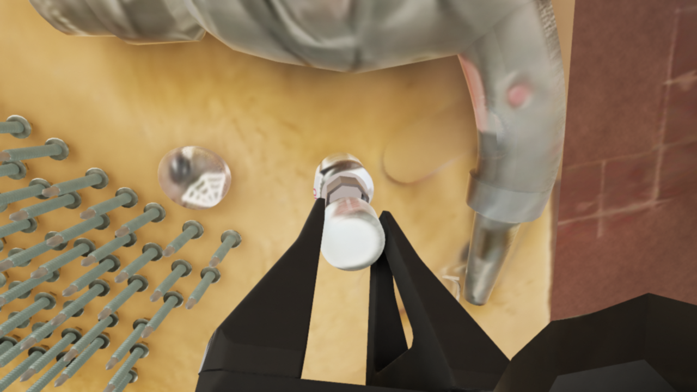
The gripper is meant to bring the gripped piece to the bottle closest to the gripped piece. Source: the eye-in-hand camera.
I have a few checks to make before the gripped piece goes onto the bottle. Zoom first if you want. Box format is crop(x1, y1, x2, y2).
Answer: crop(270, 160, 390, 280)
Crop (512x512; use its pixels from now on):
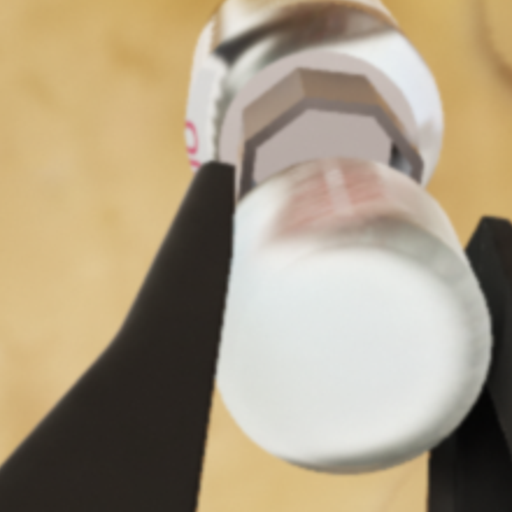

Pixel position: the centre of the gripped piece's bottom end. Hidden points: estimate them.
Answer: [336, 278]

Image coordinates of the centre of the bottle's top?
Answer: [330, 188]

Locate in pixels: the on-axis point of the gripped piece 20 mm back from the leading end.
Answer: [354, 355]

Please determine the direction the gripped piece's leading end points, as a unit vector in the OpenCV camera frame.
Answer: [-0.08, -0.26, 0.96]

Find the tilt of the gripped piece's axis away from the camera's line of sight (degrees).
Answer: 21°

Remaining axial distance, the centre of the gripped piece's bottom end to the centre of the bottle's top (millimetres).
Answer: 10 mm

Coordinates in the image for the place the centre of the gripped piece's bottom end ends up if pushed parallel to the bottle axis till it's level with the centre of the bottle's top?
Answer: [329, 247]

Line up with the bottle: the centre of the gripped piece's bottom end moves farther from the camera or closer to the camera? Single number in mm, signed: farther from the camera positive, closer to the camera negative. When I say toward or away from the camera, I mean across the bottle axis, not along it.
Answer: -7

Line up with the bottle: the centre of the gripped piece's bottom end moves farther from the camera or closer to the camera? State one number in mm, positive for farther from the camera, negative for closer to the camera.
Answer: -7

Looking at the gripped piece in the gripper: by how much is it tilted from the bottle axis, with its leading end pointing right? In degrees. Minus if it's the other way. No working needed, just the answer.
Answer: 0
